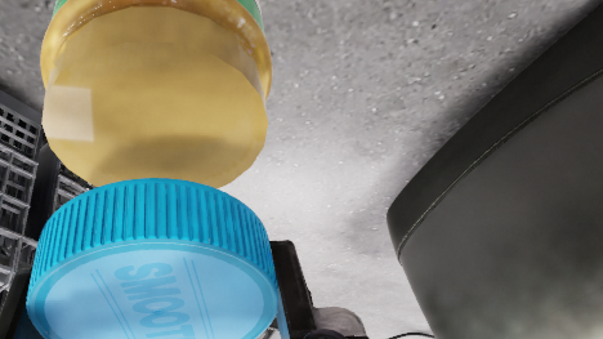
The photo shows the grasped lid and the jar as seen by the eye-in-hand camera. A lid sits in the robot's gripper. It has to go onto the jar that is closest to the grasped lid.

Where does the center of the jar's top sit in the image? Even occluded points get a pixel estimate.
(157, 135)
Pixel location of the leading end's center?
(156, 258)
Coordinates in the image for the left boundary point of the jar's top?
(42, 129)
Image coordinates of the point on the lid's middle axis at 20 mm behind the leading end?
(156, 314)
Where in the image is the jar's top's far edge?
(155, 201)
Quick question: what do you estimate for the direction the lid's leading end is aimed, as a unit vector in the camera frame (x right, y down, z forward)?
[-0.07, -0.75, 0.66]
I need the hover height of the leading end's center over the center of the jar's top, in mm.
26 mm
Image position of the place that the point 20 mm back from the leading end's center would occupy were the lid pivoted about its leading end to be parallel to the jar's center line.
(155, 318)
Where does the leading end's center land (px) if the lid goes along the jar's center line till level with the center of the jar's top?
(158, 191)
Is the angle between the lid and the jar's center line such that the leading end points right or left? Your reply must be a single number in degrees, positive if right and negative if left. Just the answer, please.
-1
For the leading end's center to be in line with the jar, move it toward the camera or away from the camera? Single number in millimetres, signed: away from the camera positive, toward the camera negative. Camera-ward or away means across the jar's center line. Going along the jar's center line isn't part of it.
-28
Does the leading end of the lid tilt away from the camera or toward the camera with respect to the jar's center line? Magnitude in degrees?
Away, 7°
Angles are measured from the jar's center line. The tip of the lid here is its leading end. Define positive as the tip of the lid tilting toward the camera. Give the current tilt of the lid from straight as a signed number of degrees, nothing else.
-7
